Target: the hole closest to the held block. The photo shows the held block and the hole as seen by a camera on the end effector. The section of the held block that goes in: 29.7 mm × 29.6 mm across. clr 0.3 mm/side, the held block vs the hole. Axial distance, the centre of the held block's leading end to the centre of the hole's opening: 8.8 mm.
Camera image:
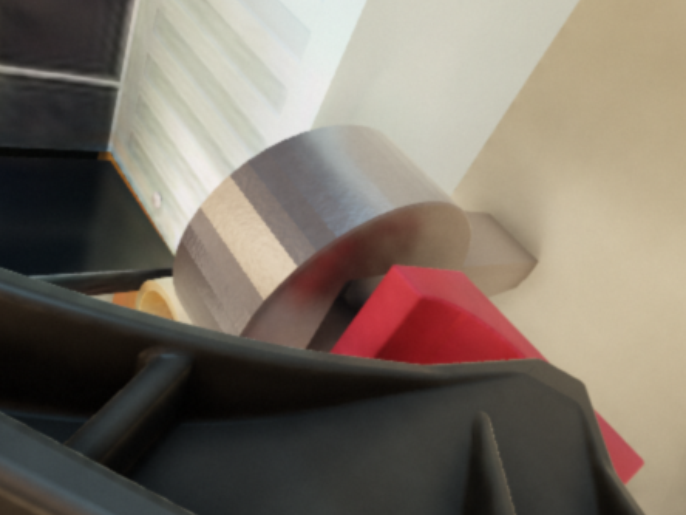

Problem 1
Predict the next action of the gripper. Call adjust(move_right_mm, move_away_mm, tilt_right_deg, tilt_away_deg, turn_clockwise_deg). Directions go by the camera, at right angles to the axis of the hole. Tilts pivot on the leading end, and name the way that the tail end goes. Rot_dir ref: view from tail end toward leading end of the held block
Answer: adjust(-6.9, 9.1, 0, 4, -9)
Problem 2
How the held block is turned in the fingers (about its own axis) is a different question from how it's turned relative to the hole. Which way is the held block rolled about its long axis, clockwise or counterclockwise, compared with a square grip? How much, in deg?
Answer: 11° clockwise
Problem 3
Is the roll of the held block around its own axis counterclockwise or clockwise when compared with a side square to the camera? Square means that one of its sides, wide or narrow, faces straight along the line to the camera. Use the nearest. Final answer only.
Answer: counterclockwise
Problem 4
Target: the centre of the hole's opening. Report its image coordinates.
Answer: [363, 314]
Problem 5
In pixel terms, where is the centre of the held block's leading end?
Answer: [395, 311]
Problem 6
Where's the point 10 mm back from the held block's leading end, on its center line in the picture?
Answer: [419, 341]
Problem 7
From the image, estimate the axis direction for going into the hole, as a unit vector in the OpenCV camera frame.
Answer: [-0.59, -0.70, 0.39]
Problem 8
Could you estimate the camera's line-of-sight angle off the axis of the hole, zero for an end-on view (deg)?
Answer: 67
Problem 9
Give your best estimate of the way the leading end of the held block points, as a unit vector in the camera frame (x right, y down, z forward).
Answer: [-0.58, -0.68, 0.45]
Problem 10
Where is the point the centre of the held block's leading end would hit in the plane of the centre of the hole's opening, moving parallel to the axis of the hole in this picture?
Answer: [375, 286]
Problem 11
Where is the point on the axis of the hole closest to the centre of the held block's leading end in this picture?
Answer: [382, 338]
